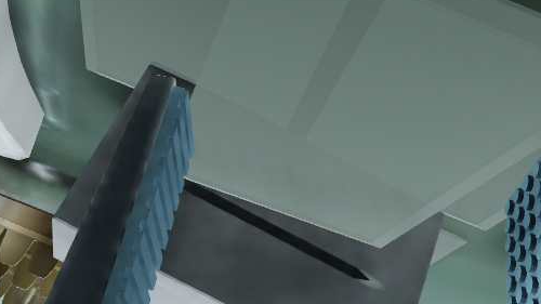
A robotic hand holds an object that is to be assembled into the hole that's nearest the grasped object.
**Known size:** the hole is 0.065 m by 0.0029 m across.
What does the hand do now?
Tilt the object's back end 2° down in the image, pivoting on its leading end. Roll it 9° clockwise, as seen from its back end. Shift the object 0.0023 m left and 0.0039 m down in the image. Then guide it straight in.
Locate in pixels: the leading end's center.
[273, 210]
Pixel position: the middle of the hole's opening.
[263, 225]
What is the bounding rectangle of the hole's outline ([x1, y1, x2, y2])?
[154, 169, 369, 280]
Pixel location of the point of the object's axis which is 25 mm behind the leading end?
[305, 175]
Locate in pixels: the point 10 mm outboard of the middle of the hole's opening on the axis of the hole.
[274, 214]
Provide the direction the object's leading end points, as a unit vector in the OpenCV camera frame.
[-0.29, 0.44, 0.85]
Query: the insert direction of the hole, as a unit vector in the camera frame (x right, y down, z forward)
[-0.27, 0.41, 0.87]
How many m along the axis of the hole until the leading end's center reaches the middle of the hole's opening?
0.0017 m
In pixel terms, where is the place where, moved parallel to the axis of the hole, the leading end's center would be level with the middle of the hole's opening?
[271, 211]
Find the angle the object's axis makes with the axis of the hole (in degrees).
2
